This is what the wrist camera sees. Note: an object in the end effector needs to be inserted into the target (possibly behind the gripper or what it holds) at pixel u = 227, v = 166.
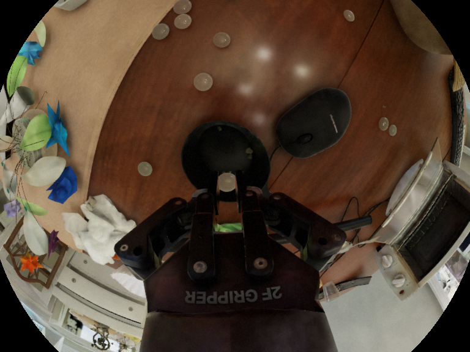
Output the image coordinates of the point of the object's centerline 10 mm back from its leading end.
(227,186)

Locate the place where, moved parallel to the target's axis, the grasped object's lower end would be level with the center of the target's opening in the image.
(226,175)

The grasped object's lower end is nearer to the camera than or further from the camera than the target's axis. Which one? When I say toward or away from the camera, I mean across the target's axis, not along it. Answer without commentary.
further

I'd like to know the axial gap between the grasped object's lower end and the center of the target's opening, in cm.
0.82 cm

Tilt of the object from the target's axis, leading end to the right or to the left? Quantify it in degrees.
left, 0.1°

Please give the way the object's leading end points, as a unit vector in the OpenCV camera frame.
[-0.07, -0.57, 0.82]

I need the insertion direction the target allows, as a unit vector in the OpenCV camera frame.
[-0.07, -0.48, 0.87]
